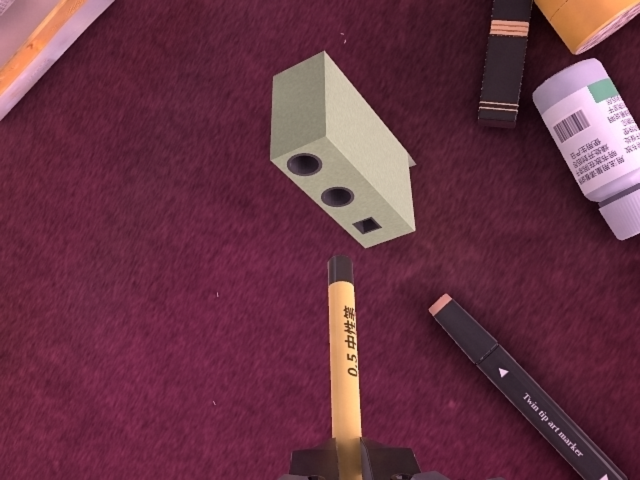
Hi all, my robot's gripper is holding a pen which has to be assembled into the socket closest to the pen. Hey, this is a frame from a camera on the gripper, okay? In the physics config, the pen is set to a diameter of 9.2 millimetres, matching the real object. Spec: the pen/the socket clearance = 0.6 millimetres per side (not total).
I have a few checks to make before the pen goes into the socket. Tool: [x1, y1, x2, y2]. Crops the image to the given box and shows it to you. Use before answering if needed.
[240, 150, 480, 390]
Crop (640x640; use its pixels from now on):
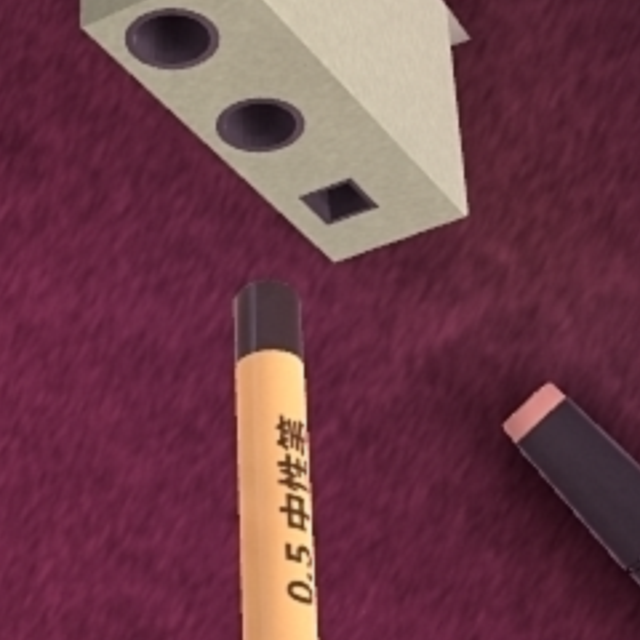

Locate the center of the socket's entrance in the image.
(260, 125)

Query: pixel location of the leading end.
(266, 294)

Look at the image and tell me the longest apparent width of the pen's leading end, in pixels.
65

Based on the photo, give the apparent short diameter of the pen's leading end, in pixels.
36

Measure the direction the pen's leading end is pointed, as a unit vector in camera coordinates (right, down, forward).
[-0.02, -0.81, 0.58]

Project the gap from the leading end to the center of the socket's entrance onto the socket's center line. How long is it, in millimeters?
26.5 mm

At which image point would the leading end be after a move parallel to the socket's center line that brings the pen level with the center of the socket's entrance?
(261, 142)

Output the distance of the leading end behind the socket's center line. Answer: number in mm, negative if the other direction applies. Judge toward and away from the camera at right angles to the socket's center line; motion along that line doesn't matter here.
+4.1

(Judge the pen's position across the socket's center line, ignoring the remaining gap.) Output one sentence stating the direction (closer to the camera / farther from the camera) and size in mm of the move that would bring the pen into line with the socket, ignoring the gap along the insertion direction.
Move it 4.1 mm closer to the camera.

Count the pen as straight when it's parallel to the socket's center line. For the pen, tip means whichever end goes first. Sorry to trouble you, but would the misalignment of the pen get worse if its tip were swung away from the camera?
Yes

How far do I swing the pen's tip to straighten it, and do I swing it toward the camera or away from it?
2°, toward the camera

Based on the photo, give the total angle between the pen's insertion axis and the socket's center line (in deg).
2
